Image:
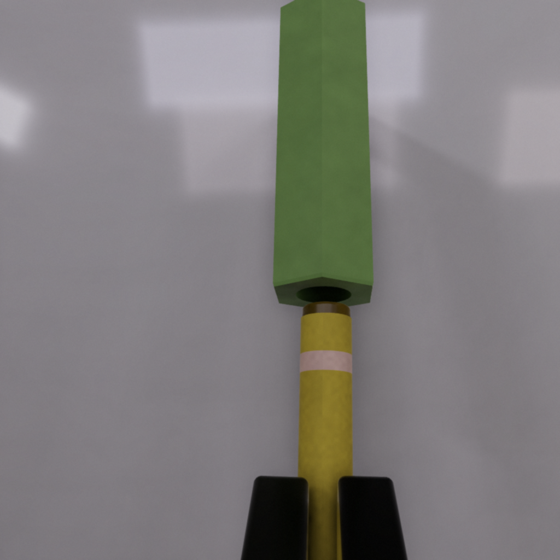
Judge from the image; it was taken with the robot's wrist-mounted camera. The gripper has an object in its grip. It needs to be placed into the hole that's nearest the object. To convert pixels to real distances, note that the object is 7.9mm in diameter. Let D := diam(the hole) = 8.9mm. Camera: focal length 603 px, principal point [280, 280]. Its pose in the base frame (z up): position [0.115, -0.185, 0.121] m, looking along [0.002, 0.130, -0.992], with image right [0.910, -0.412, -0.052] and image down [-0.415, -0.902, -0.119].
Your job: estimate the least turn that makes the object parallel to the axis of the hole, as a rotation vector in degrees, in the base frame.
[-1, 1, 0]
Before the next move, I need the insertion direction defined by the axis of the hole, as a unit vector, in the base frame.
[0.41, 0.88, -0.22]
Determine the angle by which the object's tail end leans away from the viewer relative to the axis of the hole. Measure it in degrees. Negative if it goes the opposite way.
1
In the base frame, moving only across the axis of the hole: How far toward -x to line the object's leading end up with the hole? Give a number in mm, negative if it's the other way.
0.5
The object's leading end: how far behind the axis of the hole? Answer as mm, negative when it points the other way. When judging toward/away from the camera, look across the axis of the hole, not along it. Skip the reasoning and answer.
-2.2
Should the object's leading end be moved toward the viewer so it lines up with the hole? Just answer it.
No
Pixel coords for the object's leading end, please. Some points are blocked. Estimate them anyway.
[326, 306]
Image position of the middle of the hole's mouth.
[323, 295]
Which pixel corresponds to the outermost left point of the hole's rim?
[295, 295]
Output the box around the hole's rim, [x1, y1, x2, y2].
[296, 286, 351, 303]
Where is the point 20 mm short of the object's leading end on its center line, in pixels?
[325, 439]
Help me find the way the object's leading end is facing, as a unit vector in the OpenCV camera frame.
[0.03, -0.95, 0.31]
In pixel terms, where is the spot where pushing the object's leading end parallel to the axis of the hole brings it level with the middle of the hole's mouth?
[326, 290]
